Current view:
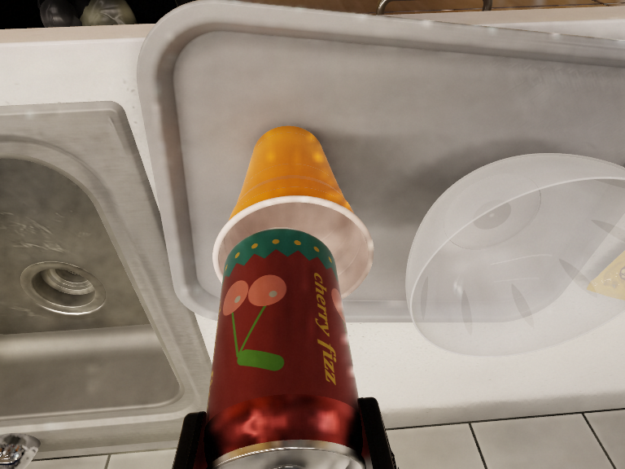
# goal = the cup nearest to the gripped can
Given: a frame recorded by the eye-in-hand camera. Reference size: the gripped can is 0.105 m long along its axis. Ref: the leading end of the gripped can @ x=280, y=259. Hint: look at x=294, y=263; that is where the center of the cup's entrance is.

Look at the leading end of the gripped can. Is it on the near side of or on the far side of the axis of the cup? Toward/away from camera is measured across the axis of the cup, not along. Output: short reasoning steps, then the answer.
Leading end at x=280, y=259, cup at x=294, y=263
Gap along the axis ≈ 9.7 mm
Pushed straight in, it lands at x=280, y=247
Its miss has a component of 16.4 px to the near side
Scale that way ≈ 1.28 px/mm
Offset = 16.4 / 1.28 = 12.8 mm
Answer: Near side
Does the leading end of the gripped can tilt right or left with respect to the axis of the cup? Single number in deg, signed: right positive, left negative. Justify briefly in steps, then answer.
Leading end at x=280, y=259
50 mm back along its center line: x=282, y=340
If it were straight, that would be at x=282, y=340
The difference has a component of 0.3 px right
At about 2.3 px/mm, that's 0.3 / 2.3 = 0.1 mm
Its tail end leans asin(0.1 / 50) = 0° that way
Answer: 0
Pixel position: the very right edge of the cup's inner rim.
x=368, y=259
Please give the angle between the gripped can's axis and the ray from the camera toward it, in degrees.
45
